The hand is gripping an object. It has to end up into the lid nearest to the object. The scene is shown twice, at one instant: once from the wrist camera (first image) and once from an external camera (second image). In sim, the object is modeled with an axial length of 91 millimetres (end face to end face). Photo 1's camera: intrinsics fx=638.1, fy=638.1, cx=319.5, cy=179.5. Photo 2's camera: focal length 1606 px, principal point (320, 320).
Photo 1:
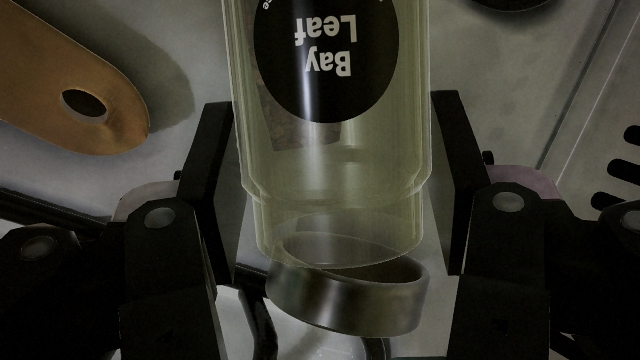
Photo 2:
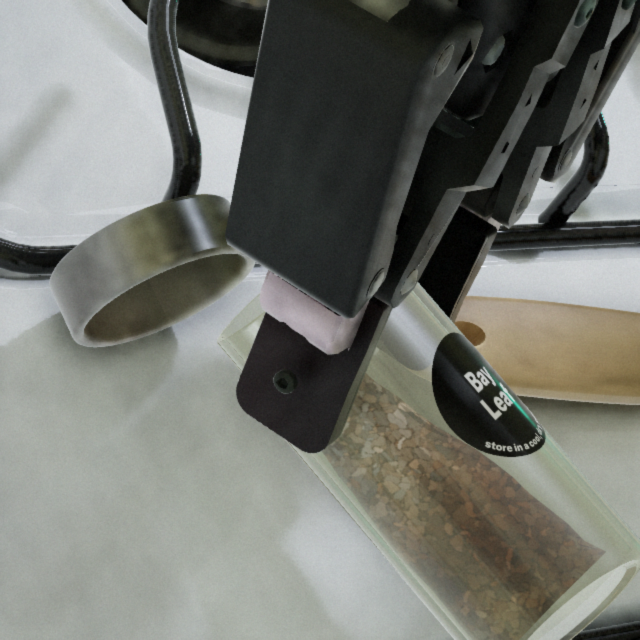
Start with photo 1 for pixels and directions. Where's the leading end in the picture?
(339, 235)
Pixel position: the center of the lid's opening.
(352, 255)
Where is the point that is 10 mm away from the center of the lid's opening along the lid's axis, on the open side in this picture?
(360, 220)
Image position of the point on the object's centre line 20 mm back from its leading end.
(334, 151)
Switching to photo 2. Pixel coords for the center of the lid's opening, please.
(166, 299)
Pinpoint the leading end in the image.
(285, 283)
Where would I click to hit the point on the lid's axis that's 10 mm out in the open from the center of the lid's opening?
(186, 340)
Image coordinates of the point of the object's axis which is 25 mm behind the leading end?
(362, 373)
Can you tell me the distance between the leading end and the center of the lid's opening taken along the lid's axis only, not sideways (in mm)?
11.3
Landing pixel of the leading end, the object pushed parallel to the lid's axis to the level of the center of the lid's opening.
(261, 237)
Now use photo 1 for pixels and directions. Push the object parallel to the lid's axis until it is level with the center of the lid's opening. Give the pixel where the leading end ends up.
(329, 282)
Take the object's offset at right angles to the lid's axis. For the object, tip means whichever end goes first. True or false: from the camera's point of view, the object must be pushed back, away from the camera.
True
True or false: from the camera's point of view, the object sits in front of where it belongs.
True
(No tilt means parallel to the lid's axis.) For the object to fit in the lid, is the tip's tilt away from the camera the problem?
Yes
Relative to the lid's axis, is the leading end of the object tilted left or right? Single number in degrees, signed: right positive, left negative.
+15
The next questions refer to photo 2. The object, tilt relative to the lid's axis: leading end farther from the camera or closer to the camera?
Closer
